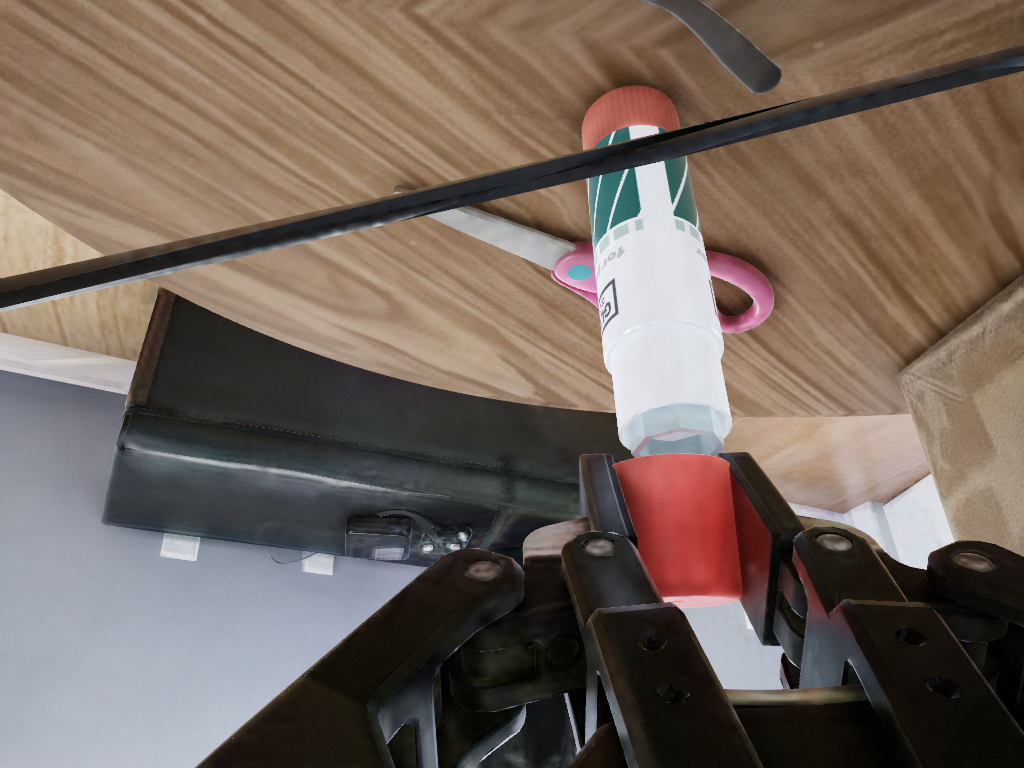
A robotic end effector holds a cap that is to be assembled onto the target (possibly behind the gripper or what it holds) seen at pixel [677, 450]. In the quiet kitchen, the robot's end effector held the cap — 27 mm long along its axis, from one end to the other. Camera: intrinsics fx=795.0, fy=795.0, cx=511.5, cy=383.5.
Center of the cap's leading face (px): (665, 470)
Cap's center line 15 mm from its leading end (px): (672, 543)
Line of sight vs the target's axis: 63 degrees
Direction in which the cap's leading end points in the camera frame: [-0.02, -0.93, 0.36]
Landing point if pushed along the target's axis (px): (663, 458)
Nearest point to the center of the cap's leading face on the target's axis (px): (679, 463)
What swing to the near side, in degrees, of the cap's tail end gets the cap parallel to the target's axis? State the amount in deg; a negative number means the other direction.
11
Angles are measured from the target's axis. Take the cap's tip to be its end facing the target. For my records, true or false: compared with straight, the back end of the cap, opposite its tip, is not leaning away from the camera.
False
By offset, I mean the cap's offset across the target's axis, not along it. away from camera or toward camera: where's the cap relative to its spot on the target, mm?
away from camera, 2.7 mm
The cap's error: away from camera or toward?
Away from the camera.
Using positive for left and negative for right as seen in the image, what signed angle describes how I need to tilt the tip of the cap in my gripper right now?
2°
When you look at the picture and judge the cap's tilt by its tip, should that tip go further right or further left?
The tip should go further left.
